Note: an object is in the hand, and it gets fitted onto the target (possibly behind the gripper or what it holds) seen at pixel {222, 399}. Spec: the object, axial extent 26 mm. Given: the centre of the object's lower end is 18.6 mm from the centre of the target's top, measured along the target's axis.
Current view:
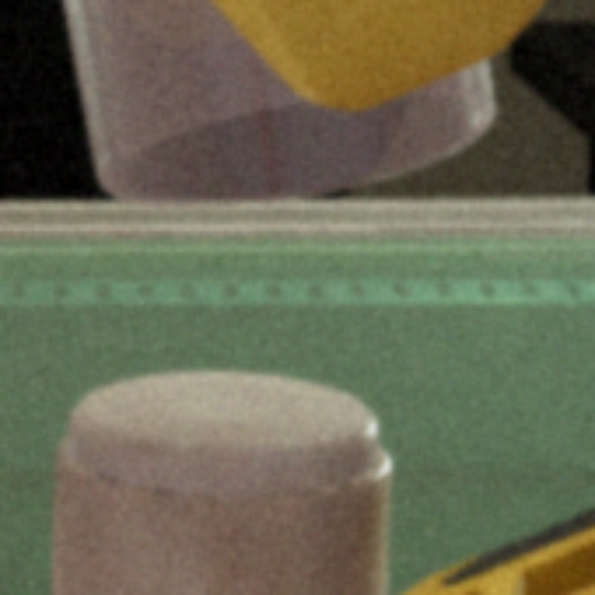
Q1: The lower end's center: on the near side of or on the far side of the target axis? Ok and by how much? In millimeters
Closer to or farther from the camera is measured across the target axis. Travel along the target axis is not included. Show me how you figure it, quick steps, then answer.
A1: Lower end at (295, 148), target at (222, 399)
Gap along the axis ≈ 18.6 mm
Pushed straight on, it lands at (288, 432)
Its miss has a component of 31.6 px to the near side
Scale that way ≈ 3.81 px/mm
Offset = 31.6 / 3.81 = 8.3 mm
So: 8.3 mm to the near side
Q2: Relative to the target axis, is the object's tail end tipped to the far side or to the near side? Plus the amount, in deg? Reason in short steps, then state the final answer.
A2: If it were straight, the object would be seen about 80° from end-on
It's seen about 76° from end-on
Its tail end leans 80 - 76 = 4° to the near side, so its lower end points to the far side
So: 4° to the near side
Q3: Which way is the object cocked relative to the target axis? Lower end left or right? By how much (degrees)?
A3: 11° right
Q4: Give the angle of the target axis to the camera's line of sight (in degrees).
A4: 76
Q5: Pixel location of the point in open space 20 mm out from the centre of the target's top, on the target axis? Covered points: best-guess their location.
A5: (228, 103)
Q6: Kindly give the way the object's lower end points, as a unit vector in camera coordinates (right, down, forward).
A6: [0.19, 0.94, 0.28]
